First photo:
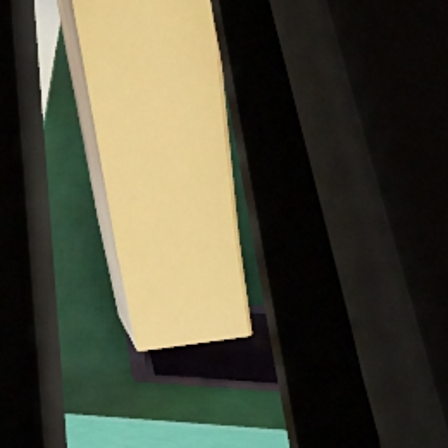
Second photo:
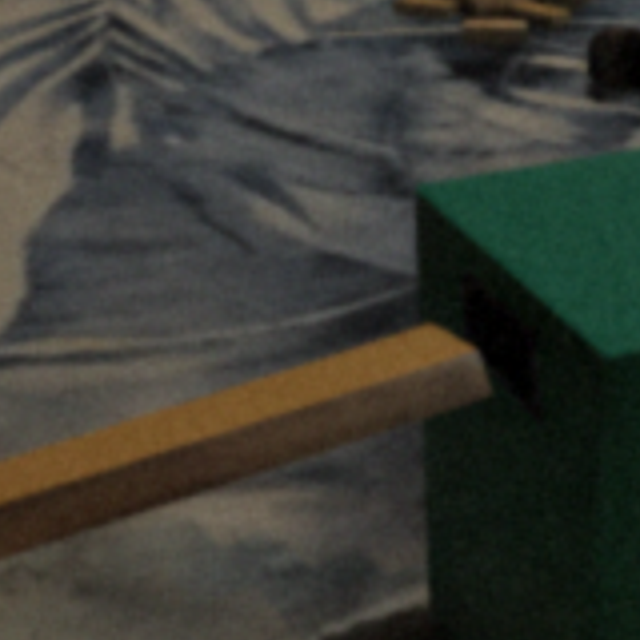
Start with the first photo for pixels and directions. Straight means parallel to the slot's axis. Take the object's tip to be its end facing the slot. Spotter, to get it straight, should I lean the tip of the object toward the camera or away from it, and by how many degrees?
Away from the camera, 6°
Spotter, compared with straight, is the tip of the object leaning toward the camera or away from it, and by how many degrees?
Toward the camera, 6°
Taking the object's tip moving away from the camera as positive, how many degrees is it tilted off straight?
-6°
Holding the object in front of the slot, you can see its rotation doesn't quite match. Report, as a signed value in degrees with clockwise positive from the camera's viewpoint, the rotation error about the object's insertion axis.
-12 degrees
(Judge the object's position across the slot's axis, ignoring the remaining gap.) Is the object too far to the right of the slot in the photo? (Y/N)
N
